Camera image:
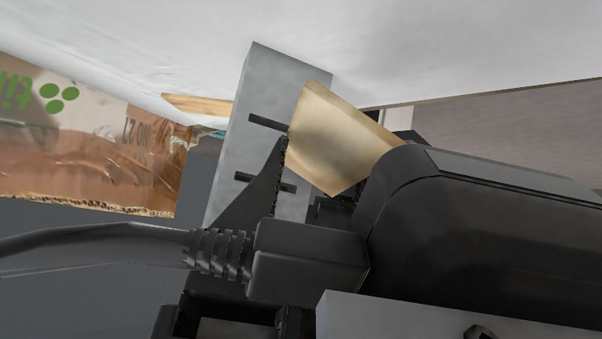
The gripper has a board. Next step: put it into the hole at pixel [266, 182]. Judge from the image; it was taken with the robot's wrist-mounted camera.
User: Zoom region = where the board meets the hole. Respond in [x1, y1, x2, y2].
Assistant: [190, 0, 510, 320]
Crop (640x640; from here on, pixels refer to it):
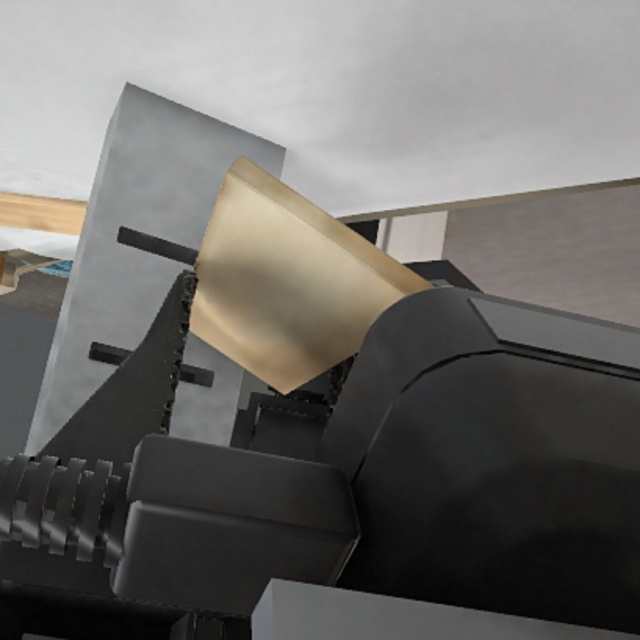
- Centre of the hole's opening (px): (154, 365)
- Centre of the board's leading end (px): (233, 352)
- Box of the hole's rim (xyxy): [87, 341, 215, 388]
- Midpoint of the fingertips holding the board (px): (270, 303)
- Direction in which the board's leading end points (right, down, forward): [-0.18, 0.26, 0.95]
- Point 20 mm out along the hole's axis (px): (169, 362)
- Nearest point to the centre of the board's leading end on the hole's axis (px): (167, 362)
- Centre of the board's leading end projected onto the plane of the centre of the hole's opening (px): (215, 355)
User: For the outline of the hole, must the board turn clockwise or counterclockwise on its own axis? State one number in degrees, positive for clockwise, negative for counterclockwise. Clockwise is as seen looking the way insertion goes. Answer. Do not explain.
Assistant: -23
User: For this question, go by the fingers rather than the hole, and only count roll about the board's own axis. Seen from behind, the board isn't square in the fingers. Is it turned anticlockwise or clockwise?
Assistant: clockwise
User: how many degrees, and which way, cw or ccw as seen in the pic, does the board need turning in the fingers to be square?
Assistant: 23° ccw
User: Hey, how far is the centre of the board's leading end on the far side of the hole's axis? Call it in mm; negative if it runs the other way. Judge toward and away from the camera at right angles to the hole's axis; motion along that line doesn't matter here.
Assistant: 24.6
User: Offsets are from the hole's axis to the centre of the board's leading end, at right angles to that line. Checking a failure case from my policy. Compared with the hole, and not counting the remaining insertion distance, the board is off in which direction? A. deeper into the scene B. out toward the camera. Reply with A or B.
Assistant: A
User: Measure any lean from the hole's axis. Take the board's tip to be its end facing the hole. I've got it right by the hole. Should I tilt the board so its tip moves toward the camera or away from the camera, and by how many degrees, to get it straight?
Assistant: Tip toward the camera, 9°
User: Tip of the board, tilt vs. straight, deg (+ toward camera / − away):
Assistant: -9°
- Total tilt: 15°
